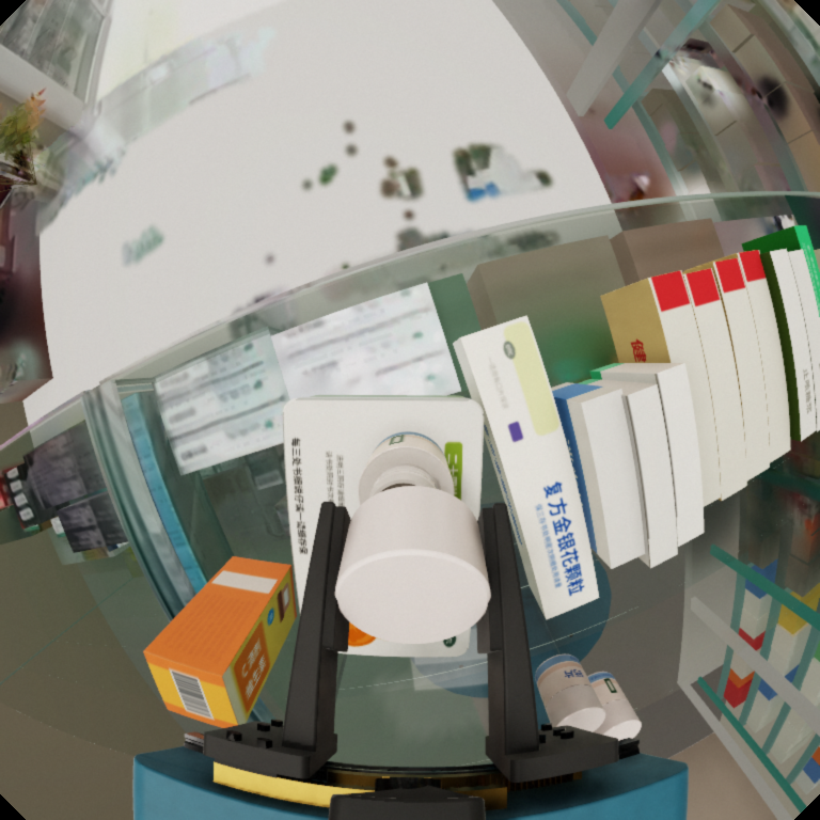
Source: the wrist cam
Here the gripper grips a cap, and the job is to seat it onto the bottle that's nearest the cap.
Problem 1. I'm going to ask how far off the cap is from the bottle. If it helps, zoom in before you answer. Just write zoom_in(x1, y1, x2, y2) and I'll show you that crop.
zoom_in(320, 420, 550, 650)
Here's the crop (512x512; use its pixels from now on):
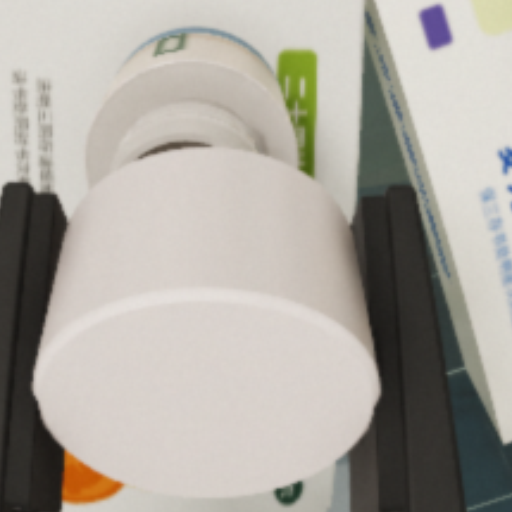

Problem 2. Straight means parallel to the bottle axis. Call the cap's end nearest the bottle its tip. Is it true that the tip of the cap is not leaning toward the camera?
No

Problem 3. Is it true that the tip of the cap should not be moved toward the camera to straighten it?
Yes

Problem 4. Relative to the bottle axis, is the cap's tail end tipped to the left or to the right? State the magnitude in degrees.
right, 1°

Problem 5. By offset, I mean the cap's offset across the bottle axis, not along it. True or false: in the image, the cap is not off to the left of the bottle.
True

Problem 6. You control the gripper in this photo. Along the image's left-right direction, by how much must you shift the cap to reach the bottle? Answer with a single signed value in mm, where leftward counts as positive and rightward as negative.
+3.8 mm
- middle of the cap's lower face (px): [208, 263]
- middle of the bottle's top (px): [186, 209]
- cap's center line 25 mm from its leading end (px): [206, 403]
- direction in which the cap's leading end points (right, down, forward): [0.02, -0.40, 0.92]
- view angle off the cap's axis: 43°
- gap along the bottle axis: 20.2 mm
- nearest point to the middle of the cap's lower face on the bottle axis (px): [181, 262]
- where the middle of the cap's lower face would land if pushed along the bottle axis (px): [210, 210]
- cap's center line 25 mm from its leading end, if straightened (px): [206, 355]
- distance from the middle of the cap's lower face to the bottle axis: 3.8 mm
